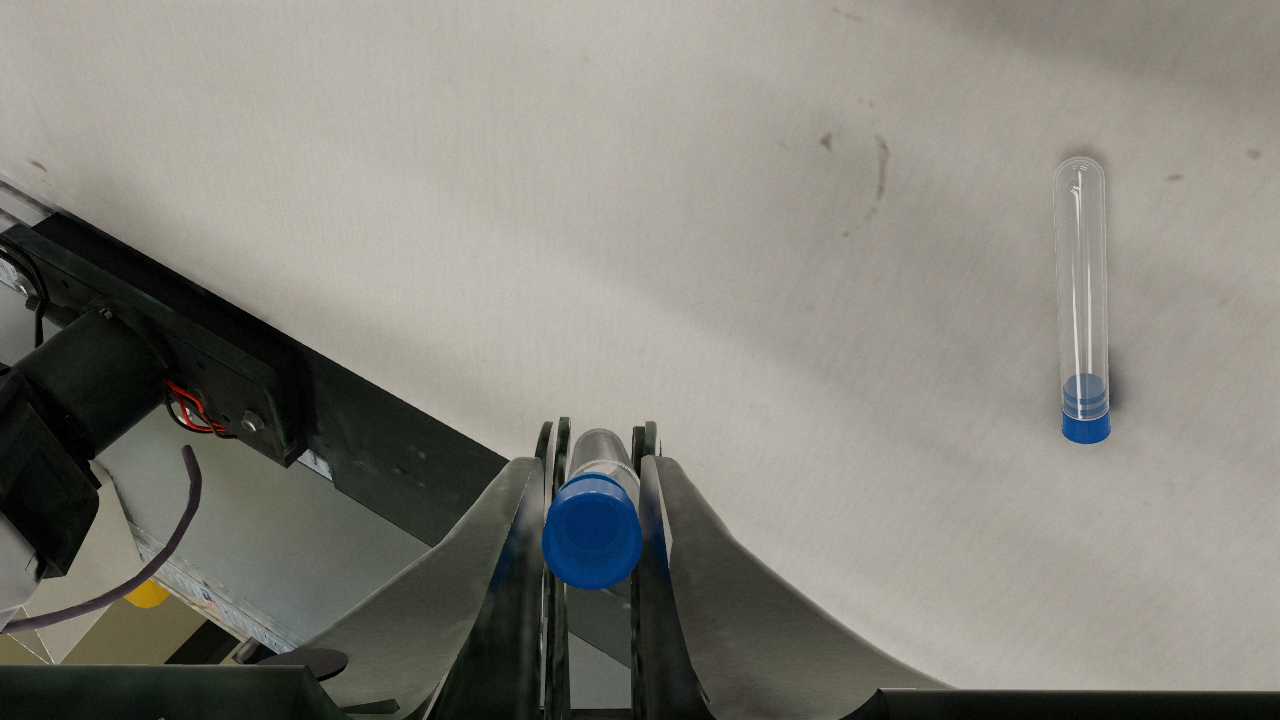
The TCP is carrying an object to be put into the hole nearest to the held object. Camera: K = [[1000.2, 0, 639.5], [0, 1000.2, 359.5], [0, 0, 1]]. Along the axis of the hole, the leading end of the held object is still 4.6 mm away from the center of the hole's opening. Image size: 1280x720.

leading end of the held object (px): (592, 506)
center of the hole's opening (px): (604, 499)
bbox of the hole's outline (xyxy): [565, 461, 641, 537]
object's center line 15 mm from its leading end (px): (592, 538)
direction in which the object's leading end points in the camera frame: [-0.05, -0.13, 0.99]
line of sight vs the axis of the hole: 8°
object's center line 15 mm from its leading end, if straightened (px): (592, 523)
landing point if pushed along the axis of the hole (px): (591, 501)

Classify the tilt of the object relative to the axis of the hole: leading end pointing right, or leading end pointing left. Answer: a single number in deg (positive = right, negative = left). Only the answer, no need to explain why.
0

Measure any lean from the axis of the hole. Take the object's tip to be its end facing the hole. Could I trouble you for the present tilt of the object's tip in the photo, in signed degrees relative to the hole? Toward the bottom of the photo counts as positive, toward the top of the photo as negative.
-8°

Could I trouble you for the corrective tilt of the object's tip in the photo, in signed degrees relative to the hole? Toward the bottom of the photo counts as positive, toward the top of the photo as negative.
+8°
